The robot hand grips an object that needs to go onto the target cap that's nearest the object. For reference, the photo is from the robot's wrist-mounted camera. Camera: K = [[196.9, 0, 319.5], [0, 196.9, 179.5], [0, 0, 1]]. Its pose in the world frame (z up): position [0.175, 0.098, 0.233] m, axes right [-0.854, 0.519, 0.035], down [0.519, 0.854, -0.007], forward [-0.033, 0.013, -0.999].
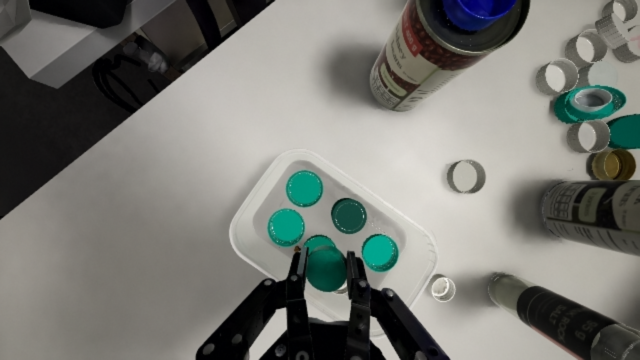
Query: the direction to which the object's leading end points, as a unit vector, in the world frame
[-0.22, 0.09, -0.97]

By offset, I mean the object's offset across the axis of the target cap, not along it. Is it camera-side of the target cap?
No.

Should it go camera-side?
Yes.

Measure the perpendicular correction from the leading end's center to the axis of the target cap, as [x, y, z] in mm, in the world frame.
[4.5, -6.3, 0.0]

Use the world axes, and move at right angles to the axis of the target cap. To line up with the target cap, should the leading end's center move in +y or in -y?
-y

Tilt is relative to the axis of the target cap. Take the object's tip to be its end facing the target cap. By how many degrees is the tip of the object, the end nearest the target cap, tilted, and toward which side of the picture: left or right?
14° to the right

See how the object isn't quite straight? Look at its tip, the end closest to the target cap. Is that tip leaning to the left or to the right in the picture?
Right

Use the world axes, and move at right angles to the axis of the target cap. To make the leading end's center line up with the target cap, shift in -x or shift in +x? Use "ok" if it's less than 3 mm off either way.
+x
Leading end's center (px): (327, 266)
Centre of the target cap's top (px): (319, 254)
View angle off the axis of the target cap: 20°
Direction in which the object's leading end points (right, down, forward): [0.21, -0.03, 0.98]
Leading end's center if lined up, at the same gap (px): (319, 263)
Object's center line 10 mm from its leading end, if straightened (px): (327, 270)
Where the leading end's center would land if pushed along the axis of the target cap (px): (325, 257)
